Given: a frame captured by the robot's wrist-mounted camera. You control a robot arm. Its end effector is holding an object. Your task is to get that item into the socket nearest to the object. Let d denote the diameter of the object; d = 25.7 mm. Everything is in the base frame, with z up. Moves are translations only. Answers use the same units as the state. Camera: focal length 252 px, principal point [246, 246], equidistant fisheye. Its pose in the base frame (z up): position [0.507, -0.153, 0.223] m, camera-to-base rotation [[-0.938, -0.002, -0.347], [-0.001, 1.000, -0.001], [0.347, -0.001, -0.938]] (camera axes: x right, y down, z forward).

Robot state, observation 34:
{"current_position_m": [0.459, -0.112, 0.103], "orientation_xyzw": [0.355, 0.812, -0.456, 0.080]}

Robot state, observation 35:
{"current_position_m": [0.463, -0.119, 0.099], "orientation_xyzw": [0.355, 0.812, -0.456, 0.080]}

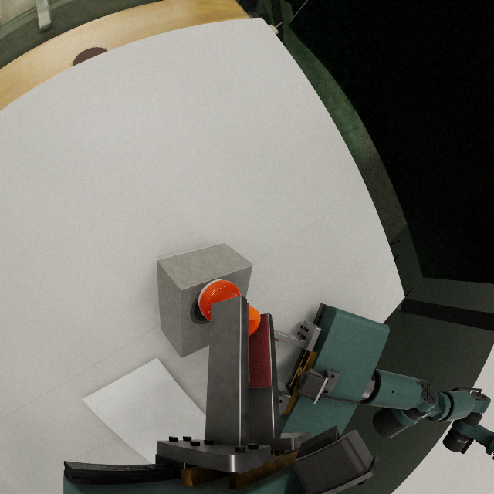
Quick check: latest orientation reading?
[0.355, 0.812, -0.456, 0.080]
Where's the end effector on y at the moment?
-0.119 m
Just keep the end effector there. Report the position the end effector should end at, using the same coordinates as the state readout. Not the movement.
[0.463, -0.119, 0.099]
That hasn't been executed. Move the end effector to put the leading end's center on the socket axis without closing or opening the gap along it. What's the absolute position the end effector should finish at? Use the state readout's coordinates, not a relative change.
[0.461, -0.109, 0.092]
